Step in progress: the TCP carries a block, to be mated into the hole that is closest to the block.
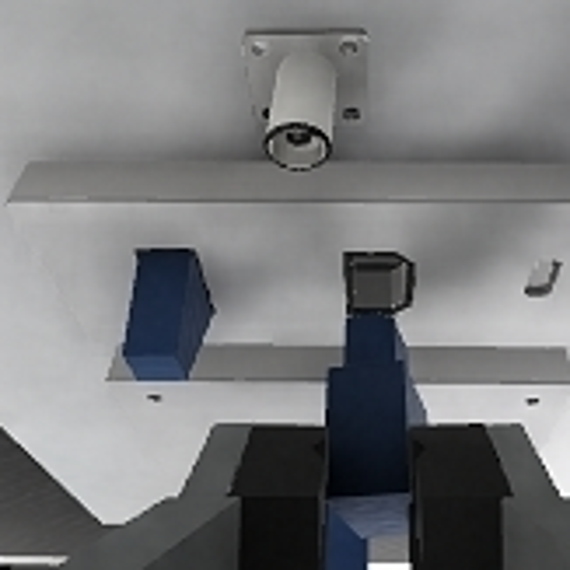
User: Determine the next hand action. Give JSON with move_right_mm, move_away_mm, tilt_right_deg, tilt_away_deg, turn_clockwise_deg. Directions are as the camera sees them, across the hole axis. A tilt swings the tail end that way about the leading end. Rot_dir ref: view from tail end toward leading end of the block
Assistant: {"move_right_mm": 0.3, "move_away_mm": 0.3, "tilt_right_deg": -1, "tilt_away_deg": -1, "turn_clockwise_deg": 14}
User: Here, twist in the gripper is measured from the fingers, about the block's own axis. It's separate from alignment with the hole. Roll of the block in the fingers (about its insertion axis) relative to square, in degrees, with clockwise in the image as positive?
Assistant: -14°
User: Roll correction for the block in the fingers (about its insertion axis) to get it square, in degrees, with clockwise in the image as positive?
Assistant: 14°
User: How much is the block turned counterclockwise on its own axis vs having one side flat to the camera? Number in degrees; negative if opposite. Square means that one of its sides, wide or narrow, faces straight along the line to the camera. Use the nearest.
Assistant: 12
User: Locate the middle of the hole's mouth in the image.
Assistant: (379, 285)
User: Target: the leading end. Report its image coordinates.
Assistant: (378, 336)
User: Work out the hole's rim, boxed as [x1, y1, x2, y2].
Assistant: [352, 256, 407, 310]
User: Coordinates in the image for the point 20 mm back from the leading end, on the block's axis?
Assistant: (382, 476)
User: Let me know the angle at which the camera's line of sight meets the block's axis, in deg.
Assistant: 65°
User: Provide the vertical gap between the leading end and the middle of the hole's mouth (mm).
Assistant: 9.7 mm
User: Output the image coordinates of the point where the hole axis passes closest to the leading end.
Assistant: (380, 337)
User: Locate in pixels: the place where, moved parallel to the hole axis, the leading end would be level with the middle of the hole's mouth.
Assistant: (378, 284)
